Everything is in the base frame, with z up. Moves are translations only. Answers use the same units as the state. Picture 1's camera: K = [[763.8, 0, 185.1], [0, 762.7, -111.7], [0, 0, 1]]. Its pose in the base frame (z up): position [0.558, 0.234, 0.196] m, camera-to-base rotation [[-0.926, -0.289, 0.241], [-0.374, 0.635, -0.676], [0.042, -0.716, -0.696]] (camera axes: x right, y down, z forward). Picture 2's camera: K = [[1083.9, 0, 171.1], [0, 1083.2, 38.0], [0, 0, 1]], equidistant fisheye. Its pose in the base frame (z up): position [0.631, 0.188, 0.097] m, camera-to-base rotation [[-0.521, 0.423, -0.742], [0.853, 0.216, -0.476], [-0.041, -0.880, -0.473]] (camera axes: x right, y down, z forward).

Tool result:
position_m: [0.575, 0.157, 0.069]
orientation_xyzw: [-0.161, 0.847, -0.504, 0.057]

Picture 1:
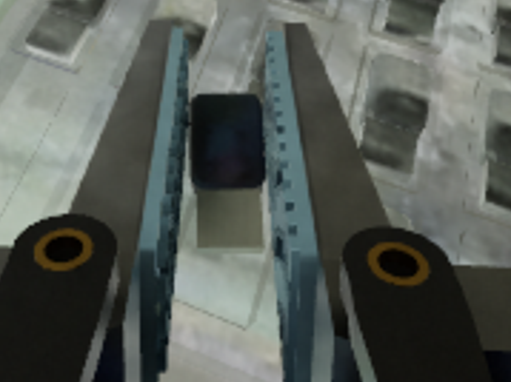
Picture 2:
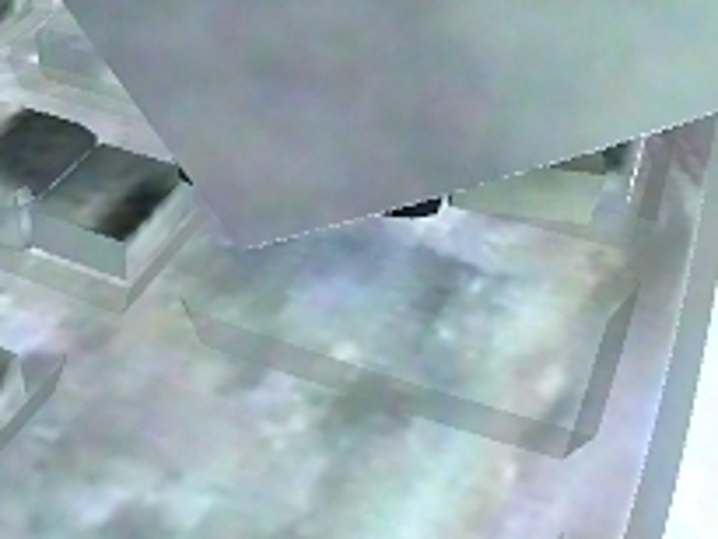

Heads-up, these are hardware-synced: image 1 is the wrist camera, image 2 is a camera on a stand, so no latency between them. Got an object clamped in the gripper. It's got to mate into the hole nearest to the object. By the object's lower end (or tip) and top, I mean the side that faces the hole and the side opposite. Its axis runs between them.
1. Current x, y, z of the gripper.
[0.575, 0.157, 0.069]
